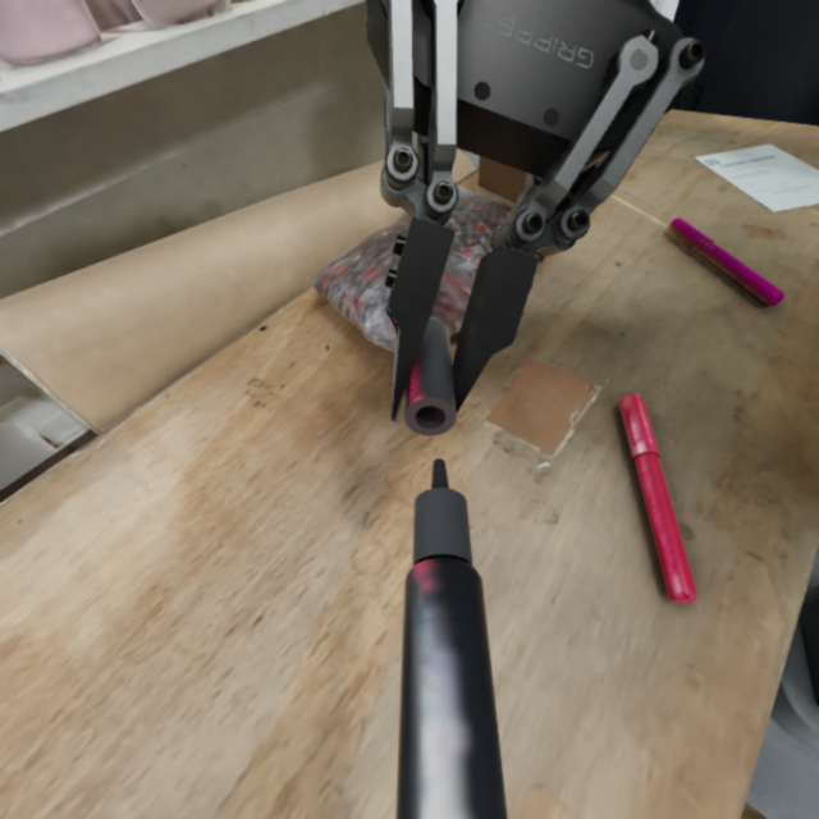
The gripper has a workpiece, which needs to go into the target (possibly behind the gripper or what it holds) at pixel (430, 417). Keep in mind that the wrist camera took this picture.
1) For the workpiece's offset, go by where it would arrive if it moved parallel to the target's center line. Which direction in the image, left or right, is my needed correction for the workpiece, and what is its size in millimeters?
Left, 2.1 mm
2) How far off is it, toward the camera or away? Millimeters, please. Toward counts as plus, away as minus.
+5.8 mm
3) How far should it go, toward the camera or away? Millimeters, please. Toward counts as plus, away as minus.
-5.8 mm
